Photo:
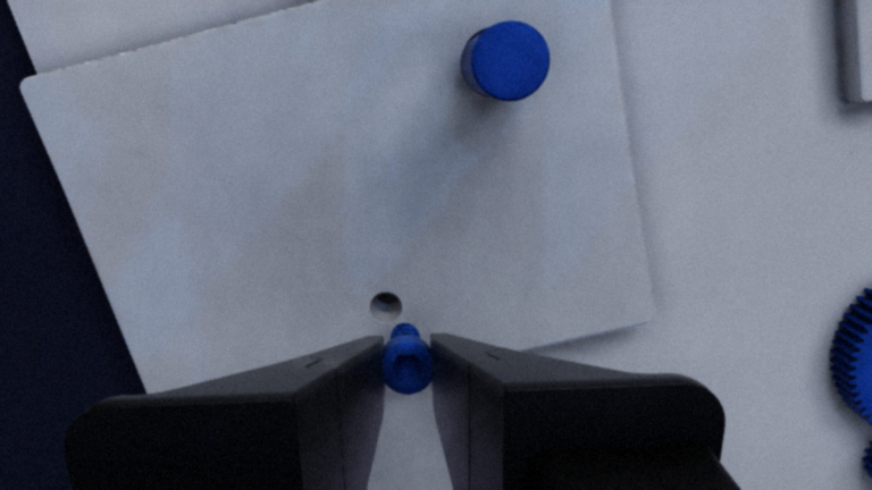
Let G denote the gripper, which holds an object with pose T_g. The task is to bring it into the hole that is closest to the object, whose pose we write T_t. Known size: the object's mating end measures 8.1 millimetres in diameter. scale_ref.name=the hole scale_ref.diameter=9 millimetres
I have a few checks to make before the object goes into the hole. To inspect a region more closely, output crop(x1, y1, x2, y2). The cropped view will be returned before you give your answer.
crop(320, 260, 470, 410)
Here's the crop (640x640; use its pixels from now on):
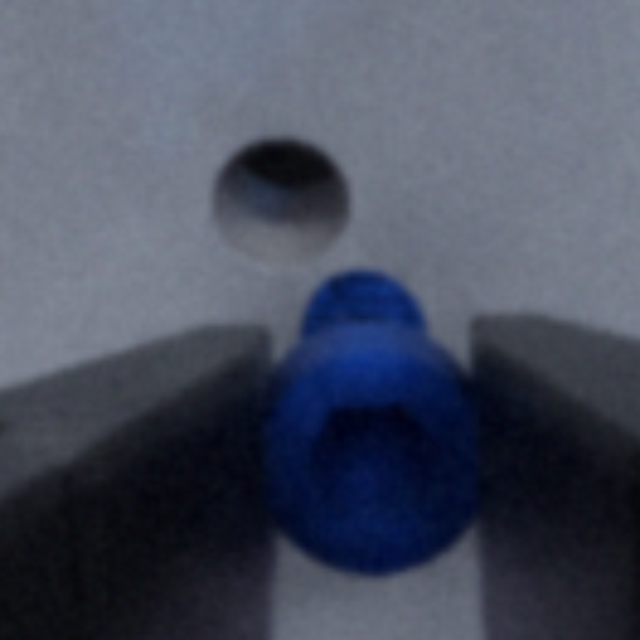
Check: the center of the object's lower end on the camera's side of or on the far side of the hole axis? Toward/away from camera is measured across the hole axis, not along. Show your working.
Leading end at (363, 328), hole at (280, 204)
Gap along the axis ≈ 8.4 mm
Pushed straight in, it lands at (368, 275)
Its miss has a component of 60.3 px away from the camera
Scale that way ≈ 13.79 px/mm
Offset = 60.3 / 13.79 = 4.4 mm
So: Far side
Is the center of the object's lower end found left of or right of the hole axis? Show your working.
Leading end at (363, 328), hole at (280, 204)
Gap along the axis ≈ 8.4 mm
Pushed straight in, it lands at (368, 275)
Its miss has a component of 95.9 px right
Scale that way ≈ 14.9 px/mm
Offset = 95.9 / 14.9 = 6.4 mm
So: Right
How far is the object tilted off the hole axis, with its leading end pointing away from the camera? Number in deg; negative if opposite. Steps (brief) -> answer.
If it were straight, the object would be seen about 25° from end-on
It's seen about 16° from end-on
Its tail end leans 25 - 16 = 9° towards the camera, so its leading end points away from the camera
So: 9
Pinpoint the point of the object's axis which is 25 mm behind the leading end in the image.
(372, 452)
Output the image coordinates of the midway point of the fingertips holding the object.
(391, 380)
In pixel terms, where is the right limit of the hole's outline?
(347, 212)
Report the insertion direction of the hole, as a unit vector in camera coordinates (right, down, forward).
[-0.01, -0.28, 0.96]
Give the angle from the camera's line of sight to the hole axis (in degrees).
23°
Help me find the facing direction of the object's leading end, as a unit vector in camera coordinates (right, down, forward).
[-0.07, -0.12, 0.99]
